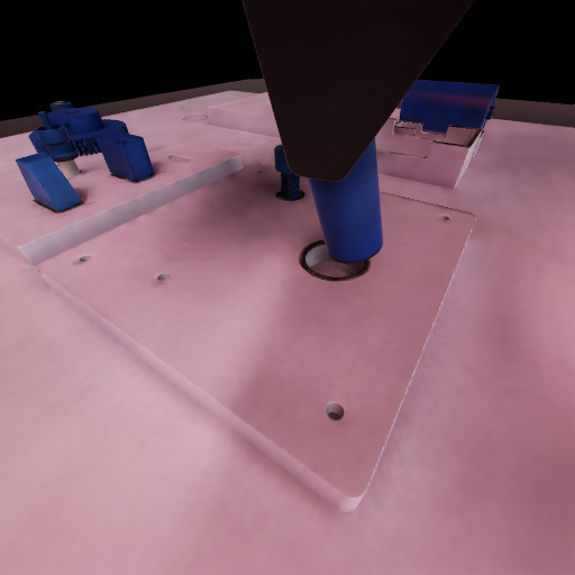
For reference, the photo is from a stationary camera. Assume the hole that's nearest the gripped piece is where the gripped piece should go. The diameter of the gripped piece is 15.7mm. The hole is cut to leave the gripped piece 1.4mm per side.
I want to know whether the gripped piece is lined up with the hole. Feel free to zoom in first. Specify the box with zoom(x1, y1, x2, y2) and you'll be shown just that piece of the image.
zoom(240, 160, 420, 340)
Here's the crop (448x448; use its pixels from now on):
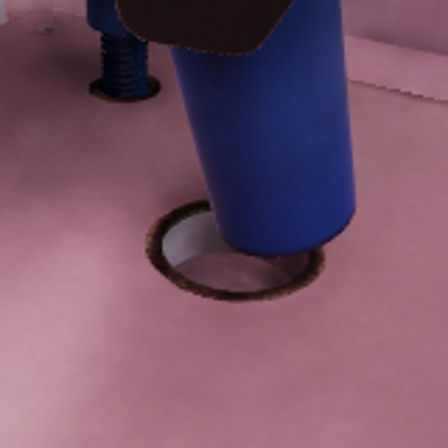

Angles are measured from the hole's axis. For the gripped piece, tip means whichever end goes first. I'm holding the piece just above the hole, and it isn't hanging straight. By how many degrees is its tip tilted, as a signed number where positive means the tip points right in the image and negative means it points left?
14°

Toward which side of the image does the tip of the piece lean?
Right

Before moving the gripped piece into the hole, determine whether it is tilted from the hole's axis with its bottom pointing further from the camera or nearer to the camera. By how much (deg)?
9° further

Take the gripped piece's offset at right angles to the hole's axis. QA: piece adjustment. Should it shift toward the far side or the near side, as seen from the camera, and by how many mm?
Far side, 4.4 mm

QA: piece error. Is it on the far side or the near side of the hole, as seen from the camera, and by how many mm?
Near side, 4.4 mm
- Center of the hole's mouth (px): [235, 245]
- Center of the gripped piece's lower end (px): [284, 212]
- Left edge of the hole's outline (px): [162, 237]
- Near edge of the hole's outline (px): [227, 291]
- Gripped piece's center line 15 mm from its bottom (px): [264, 99]
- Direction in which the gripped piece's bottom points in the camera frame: [0.29, 0.65, 0.70]
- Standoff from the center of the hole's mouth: 8.6 mm
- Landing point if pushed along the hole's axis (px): [274, 271]
